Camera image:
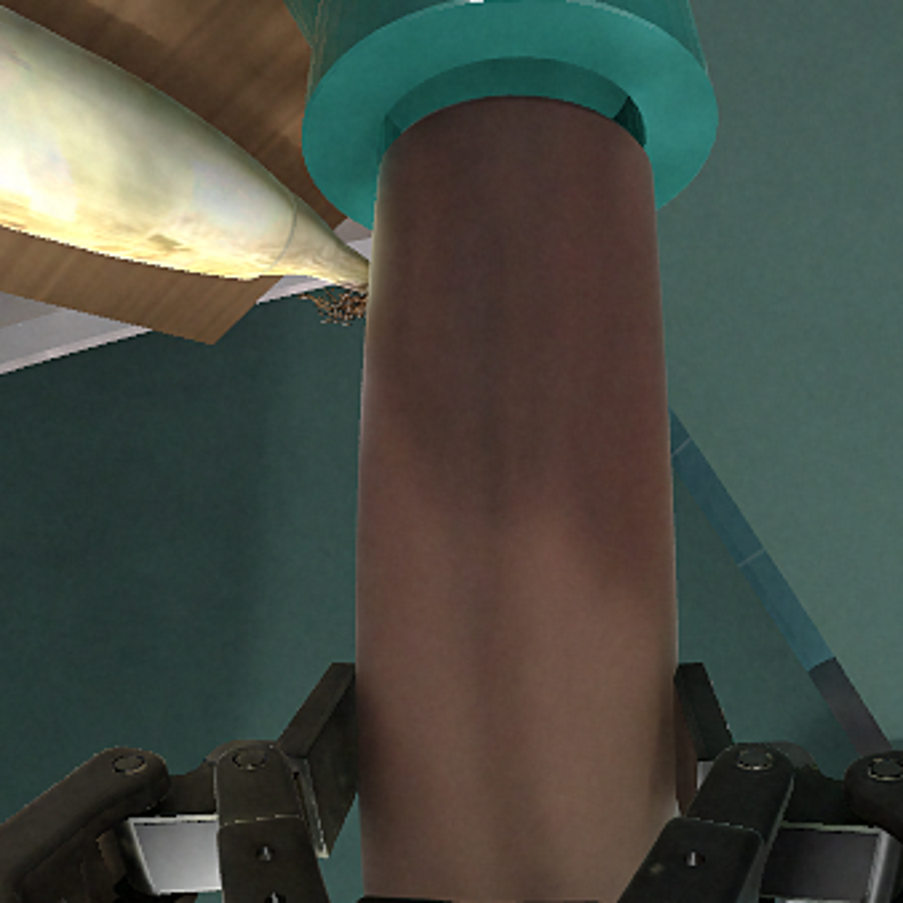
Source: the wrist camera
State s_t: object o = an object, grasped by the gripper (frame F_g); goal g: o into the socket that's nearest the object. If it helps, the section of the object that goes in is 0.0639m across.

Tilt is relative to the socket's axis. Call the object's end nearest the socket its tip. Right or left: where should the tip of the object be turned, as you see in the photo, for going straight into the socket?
left
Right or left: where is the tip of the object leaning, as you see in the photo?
right
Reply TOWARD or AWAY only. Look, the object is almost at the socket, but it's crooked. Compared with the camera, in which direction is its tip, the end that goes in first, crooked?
TOWARD
